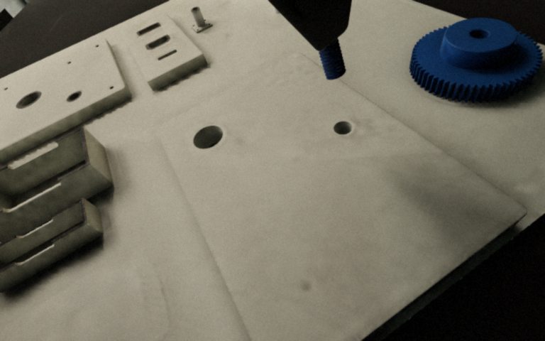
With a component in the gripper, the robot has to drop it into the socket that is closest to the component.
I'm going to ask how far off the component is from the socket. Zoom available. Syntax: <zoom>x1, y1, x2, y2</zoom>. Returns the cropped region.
<zoom>240, 0, 420, 180</zoom>
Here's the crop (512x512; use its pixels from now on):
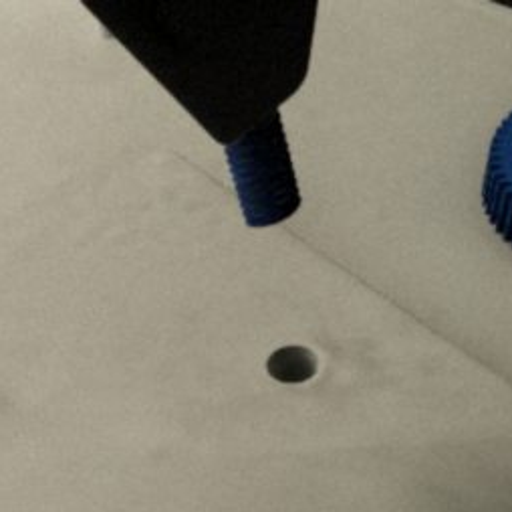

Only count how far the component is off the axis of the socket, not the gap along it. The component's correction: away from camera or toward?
Away from the camera.

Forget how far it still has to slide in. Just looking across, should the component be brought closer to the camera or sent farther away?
farther away

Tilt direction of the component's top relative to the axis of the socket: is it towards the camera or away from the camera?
Away

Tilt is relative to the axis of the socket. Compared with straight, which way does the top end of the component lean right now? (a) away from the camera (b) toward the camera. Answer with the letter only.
a

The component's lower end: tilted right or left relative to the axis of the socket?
Right

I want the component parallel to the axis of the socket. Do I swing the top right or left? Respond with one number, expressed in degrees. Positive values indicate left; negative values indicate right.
-12
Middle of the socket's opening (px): (293, 363)
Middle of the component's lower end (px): (272, 211)
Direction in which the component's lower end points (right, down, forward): [0.38, 0.69, 0.61]
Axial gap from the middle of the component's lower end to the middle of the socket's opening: 34.6 mm
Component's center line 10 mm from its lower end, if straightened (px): (270, 145)
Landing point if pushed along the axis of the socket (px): (279, 382)
